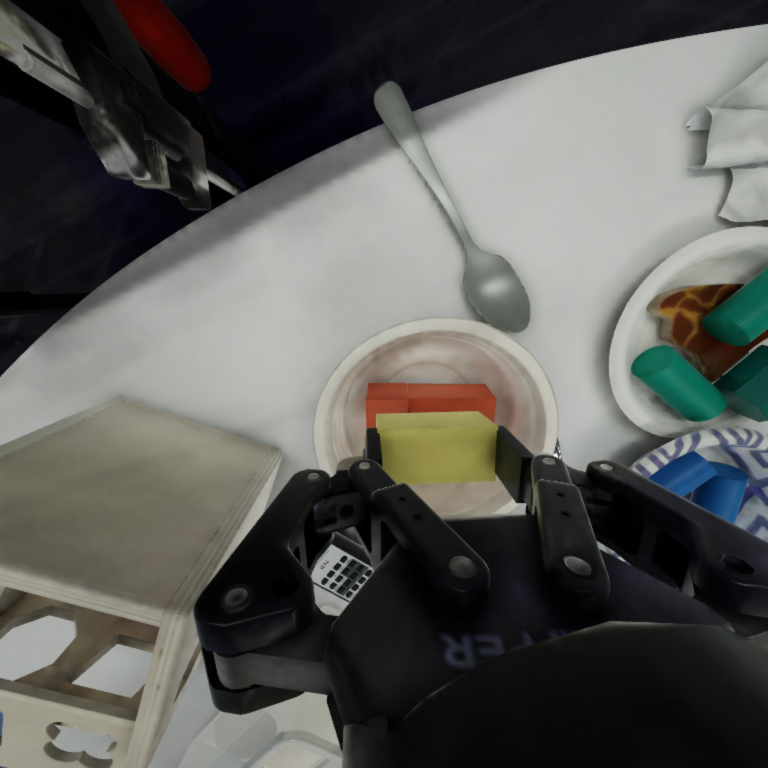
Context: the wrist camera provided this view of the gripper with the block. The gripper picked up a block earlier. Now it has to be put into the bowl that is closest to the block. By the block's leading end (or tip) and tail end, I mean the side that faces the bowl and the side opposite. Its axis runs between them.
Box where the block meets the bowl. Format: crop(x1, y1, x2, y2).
crop(120, 140, 580, 600)
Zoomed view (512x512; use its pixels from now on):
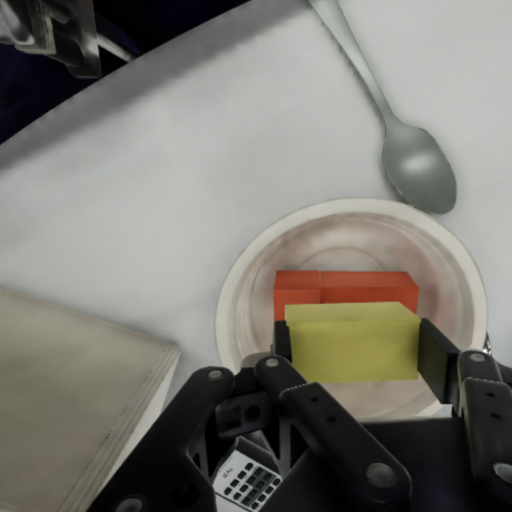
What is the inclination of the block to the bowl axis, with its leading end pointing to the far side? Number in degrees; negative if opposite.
6.0
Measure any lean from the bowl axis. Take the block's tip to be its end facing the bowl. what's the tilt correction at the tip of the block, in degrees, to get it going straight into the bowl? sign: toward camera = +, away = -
+6.0°
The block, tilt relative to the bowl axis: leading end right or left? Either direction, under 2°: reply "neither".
Left
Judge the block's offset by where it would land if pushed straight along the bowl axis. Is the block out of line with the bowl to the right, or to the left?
left
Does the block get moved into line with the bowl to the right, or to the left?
right
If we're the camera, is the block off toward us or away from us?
toward us
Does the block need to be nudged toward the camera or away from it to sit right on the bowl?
Away from it
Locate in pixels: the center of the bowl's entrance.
(350, 334)
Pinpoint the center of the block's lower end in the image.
(342, 329)
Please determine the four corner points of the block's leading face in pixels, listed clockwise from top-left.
(284, 304), (399, 301), (396, 354), (285, 357)
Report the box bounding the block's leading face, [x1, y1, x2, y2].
[284, 301, 399, 357]
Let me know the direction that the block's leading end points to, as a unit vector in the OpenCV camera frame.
[-0.05, -0.18, 0.98]
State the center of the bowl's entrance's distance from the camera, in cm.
21.0 cm
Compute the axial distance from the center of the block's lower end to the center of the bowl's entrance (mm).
14
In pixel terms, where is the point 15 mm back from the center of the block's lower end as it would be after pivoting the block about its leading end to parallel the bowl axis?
(346, 344)
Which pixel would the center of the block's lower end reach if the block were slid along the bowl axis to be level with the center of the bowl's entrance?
(338, 318)
